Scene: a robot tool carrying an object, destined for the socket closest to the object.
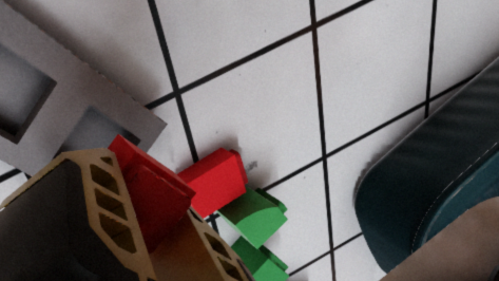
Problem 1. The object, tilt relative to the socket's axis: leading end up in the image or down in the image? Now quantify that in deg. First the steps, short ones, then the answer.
Leading end at [123, 185]
20 mm back along its center line: [142, 209]
If it were straight, that would be at [142, 208]
The difference has a component of 1.3 px down in the image
At about 2.47 px/mm, that's 1.3 / 2.47 = 0.5 mm
Its back end leans asin(0.5 / 20) = 1° that way, so its leading end points up in the image
Answer: up, 1°
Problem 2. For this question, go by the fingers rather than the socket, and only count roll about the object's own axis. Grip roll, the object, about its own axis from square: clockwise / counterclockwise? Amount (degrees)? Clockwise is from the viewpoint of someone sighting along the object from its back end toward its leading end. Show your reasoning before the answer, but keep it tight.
Across its leading end, its midline runs from [100, 215] to [147, 153]
Square in the fingers, that would run from [100, 215] to [147, 153]
So it's rolled about 0°
Answer: 0°
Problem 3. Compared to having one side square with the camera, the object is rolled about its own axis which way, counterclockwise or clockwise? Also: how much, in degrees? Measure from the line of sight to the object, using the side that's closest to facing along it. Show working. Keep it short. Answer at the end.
Across its leading end, its midline runs from [100, 215] to [147, 153]
Square to the camera, that would run from [92, 208] to [155, 161]
So it's rolled about 19° counterclockwise
Answer: counterclockwise, 19°
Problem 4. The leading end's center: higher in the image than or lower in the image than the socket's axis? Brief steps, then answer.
Leading end at [123, 185], socket at [96, 151]
Gap along the axis ≈ 54.4 mm
Pushed straight in, it lands at [88, 143]
Its miss has a component of 8.7 px up in the image
Scale that way ≈ 1.78 px/mm
Offset = 8.7 / 1.78 = 4.9 mm
Answer: higher
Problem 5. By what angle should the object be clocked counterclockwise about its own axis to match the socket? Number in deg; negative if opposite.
1
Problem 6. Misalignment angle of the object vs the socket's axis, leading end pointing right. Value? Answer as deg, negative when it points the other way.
1
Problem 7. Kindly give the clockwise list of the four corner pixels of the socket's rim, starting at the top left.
[89, 104], [141, 140], [103, 193], [49, 163]
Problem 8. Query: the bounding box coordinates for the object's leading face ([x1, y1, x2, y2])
[69, 133, 174, 230]
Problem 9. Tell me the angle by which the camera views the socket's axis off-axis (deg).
25°
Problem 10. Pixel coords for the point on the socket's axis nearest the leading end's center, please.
[133, 194]
